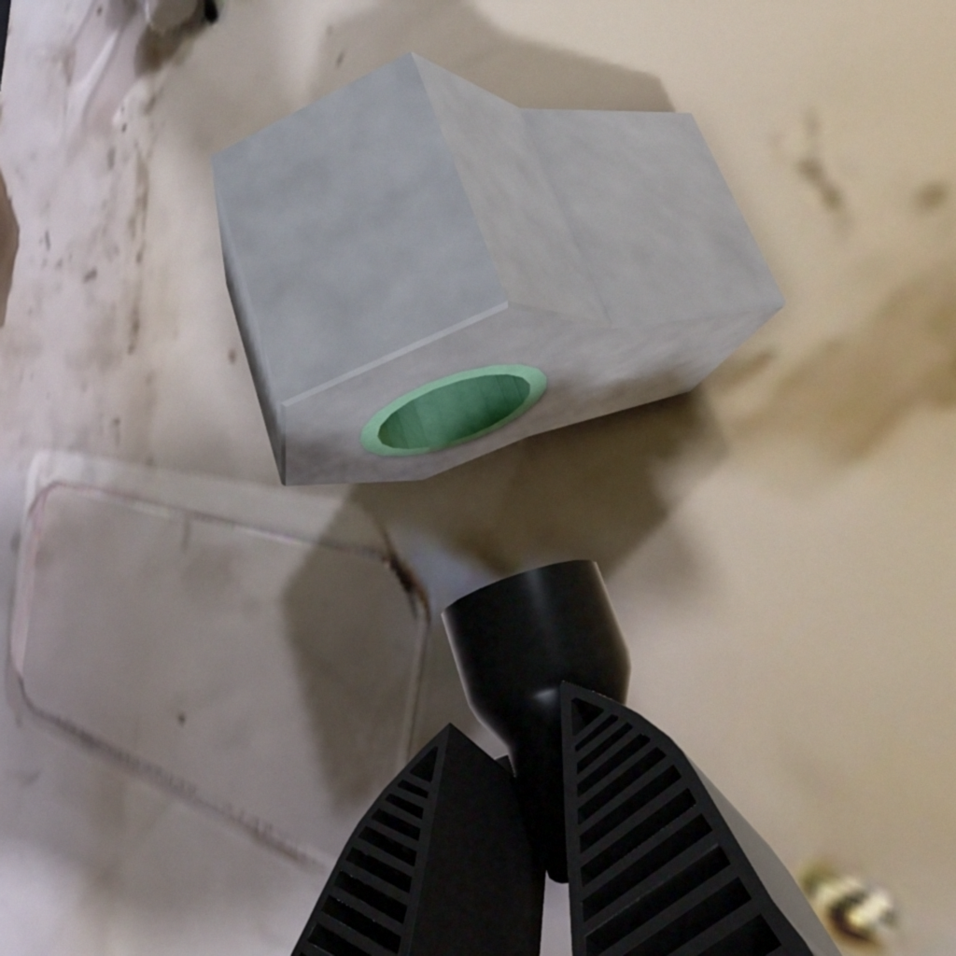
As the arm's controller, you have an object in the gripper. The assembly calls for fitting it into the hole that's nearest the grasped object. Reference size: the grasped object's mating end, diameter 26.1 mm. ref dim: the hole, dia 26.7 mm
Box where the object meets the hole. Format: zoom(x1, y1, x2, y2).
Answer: zoom(130, 240, 700, 810)
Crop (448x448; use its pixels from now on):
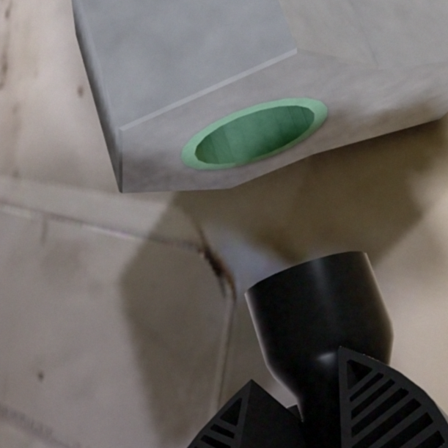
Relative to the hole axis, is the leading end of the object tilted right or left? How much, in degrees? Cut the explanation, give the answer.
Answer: Right, 1 degree
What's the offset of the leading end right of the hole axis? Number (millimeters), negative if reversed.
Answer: 0
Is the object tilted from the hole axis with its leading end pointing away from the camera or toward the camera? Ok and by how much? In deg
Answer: Away, 5 degrees
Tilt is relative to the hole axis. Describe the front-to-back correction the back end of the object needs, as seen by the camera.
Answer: Leaning away from the camera
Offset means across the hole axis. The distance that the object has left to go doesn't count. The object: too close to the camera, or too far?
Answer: Too far
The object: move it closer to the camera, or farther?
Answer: Closer
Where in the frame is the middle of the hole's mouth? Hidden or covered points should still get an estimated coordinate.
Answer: x=255, y=136
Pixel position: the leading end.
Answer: x=305, y=275
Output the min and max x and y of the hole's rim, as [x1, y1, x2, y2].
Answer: [194, 105, 314, 163]
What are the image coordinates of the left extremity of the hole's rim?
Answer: x=195, y=157
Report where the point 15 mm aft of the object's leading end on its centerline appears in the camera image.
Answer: x=330, y=347
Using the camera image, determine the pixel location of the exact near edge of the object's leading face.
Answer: x=301, y=263
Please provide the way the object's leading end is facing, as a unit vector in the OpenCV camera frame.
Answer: [-0.30, -0.89, 0.33]
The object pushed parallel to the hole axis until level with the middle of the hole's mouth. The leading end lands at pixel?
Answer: x=258, y=141
